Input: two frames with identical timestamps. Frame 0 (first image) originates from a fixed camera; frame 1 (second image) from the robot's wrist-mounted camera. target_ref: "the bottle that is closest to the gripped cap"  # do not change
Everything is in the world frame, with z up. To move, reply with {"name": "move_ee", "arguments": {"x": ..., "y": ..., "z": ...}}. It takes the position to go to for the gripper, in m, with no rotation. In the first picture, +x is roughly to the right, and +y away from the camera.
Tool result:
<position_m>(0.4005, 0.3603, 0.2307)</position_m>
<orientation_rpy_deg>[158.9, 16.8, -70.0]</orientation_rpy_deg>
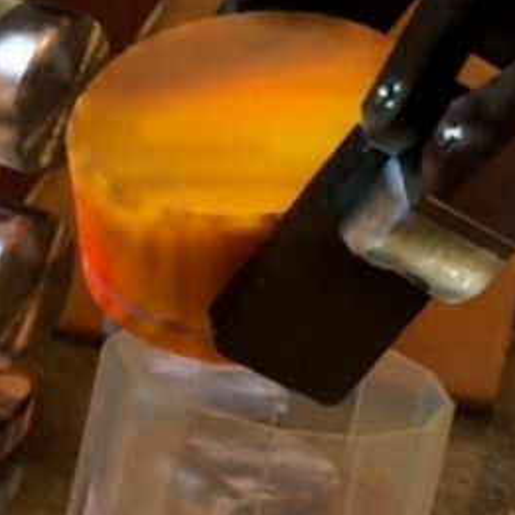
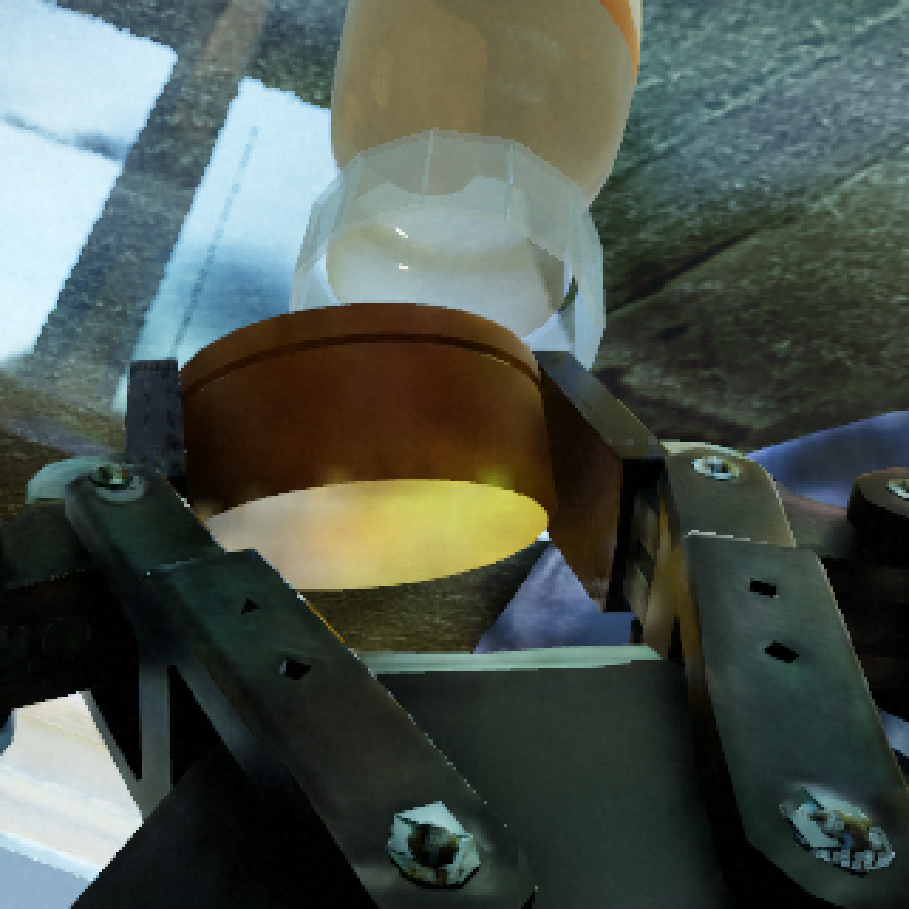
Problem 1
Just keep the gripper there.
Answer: {"name": "move_ee", "arguments": {"x": 0.4005, "y": 0.3603, "z": 0.2307}}

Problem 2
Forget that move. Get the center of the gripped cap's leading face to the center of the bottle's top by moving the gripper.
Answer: {"name": "move_ee", "arguments": {"x": 0.4067, "y": 0.3500, "z": 0.2174}}
